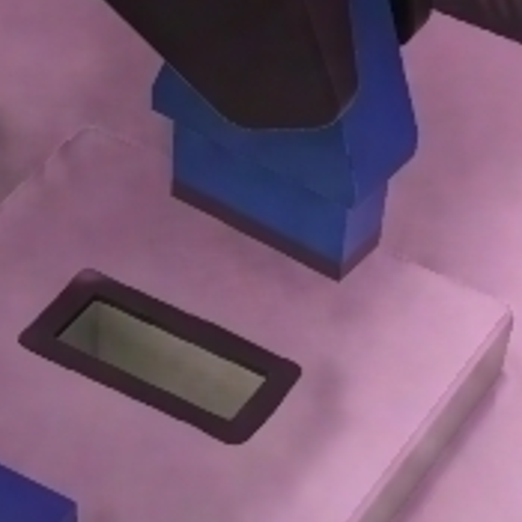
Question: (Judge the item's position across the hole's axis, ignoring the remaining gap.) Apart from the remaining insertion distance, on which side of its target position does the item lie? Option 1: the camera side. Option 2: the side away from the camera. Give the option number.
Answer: 2
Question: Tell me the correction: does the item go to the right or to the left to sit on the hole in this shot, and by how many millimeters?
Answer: To the left, 9.5 millimeters
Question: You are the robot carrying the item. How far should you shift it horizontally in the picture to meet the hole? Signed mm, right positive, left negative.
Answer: -9.5 mm
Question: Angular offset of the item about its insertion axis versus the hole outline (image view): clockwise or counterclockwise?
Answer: clockwise
